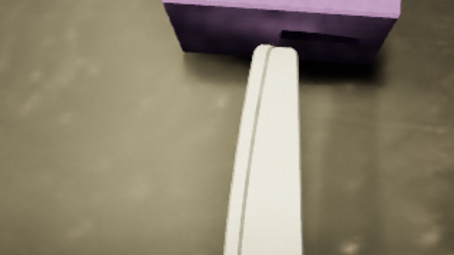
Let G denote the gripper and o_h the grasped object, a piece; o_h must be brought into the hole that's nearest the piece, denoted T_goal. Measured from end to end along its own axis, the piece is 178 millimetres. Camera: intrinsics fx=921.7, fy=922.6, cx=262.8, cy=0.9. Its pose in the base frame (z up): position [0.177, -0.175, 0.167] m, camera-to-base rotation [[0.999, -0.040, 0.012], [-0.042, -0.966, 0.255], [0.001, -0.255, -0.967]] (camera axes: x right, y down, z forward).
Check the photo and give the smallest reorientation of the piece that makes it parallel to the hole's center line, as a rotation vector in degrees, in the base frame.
[1, 0, 0]
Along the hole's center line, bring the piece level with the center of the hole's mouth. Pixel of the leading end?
[277, 32]
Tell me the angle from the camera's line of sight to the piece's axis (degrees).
78 deg
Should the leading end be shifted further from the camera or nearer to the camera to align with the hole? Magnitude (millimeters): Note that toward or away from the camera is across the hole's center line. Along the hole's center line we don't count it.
Further, 1.7 mm
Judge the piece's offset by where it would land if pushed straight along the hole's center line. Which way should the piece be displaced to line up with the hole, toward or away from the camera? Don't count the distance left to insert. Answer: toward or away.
away
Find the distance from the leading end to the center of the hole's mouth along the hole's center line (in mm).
2.6 mm
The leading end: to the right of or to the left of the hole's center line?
Left
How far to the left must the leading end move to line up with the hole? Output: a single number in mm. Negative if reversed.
-6.9
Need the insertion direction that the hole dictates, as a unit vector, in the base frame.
[0.11, 0.99, 0.00]
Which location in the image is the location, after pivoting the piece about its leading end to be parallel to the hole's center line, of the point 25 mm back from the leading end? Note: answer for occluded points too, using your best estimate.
[265, 206]
